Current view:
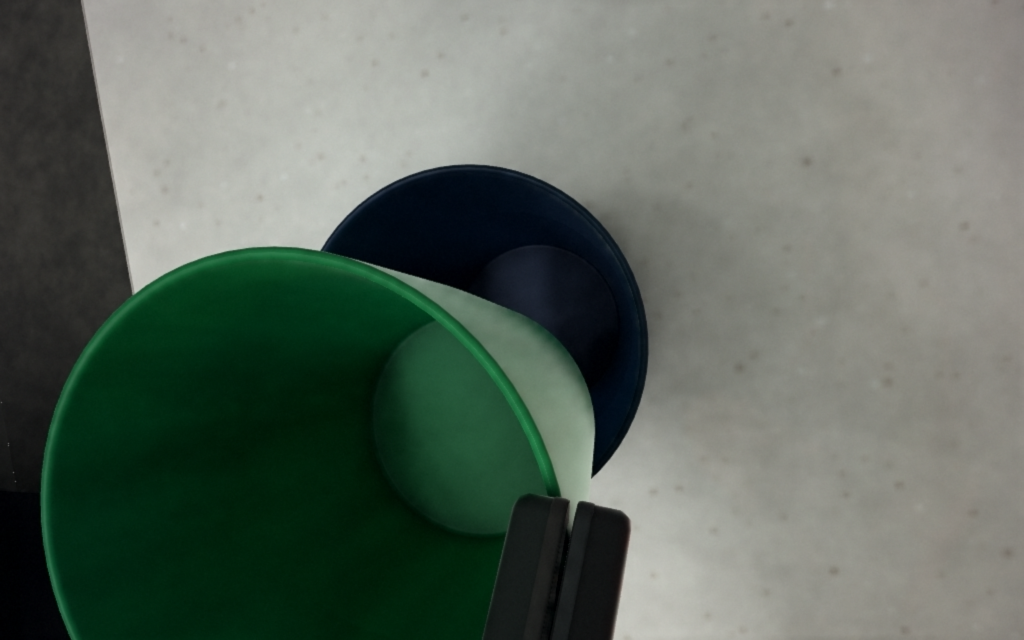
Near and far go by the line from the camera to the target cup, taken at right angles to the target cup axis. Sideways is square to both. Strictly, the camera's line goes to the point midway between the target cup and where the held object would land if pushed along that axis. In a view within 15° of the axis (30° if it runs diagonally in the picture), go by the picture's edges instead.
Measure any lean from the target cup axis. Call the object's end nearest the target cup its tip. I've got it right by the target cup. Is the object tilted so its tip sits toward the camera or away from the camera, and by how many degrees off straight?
Tip toward the camera, 4°

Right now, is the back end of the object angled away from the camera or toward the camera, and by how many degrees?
Away from the camera, 4 degrees

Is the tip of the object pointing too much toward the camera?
Yes

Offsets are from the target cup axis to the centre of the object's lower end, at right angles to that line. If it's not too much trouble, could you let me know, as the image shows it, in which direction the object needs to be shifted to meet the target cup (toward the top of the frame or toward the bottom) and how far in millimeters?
Toward the top of the frame, 17 mm

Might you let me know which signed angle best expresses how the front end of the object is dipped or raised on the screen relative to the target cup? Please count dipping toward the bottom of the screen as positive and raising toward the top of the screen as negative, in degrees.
-2°
